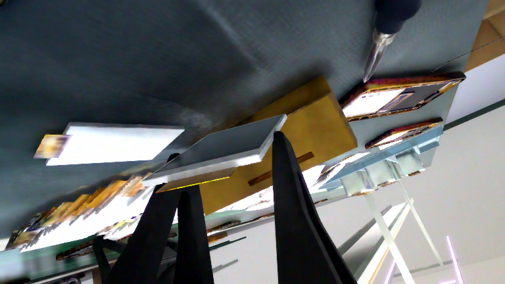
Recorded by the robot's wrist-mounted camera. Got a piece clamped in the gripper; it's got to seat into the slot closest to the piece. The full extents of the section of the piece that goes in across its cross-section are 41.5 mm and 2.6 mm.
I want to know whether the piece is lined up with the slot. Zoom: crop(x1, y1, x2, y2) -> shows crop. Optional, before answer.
crop(100, 0, 370, 270)
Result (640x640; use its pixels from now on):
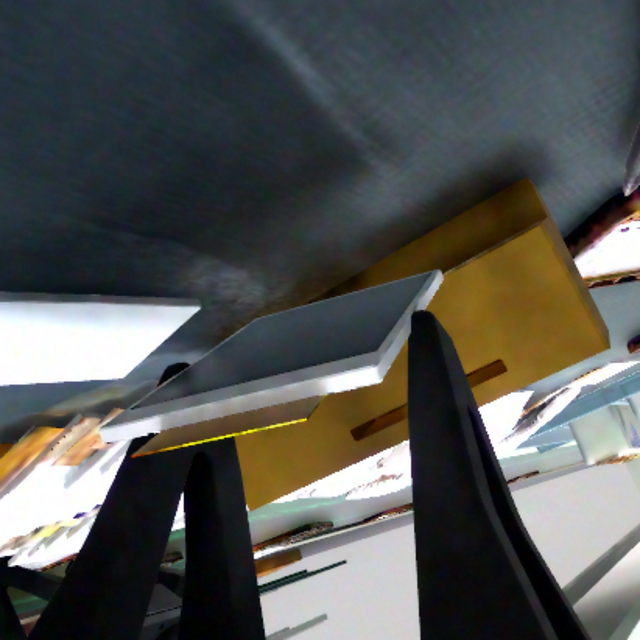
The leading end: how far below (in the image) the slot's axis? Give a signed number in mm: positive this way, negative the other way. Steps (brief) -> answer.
Leading end at (346, 299), slot at (425, 402)
Gap along the axis ≈ 21.8 mm
Pushed straight in, it lands at (376, 284)
Its miss has a component of 114.2 px toward the top of the picture
Scale that way ≈ 4.13 px/mm
Offset = 114.2 / 4.13 = 27.7 mm
=> -27.7
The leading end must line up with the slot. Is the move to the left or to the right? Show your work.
Leading end at (346, 299), slot at (425, 402)
Gap along the axis ≈ 21.8 mm
Pushed straight in, it lands at (376, 284)
Its miss has a component of 49.8 px to the left
Scale that way ≈ 4.12 px/mm
Offset = 49.8 / 4.12 = 12.1 mm
=> Right
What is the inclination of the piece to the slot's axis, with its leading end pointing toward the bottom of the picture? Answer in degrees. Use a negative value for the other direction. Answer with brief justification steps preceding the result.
Leading end at (346, 299)
50 mm back along its center line: (258, 388)
If it were straight, that would be at (228, 358)
The difference has a component of 27.7 px toward the bottom of the picture
At about 6.93 px/mm, that's 27.7 / 6.93 = 4.0 mm
Its back end leans asin(4.0 / 50) = 5° that way, so its leading end points toward the top of the picture
=> -5
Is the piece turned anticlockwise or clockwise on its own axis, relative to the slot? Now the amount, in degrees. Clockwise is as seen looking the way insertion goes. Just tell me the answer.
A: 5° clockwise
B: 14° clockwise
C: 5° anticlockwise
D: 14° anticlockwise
B
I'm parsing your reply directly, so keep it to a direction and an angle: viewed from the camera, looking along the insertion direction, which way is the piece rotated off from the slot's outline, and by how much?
clockwise 14°
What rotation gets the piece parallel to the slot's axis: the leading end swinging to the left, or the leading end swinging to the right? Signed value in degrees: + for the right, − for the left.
5
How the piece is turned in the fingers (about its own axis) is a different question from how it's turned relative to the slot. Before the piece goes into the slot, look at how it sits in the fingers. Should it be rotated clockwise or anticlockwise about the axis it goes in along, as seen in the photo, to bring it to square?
It should be rotated clockwise.
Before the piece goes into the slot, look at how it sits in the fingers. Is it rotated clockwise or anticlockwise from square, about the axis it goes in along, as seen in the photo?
It's rotated anticlockwise from square.
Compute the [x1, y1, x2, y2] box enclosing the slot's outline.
[349, 357, 508, 442]
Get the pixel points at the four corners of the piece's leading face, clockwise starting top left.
(255, 318), (441, 267), (444, 279), (259, 328)
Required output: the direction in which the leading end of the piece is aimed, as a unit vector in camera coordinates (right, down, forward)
[0.22, -0.30, 0.93]
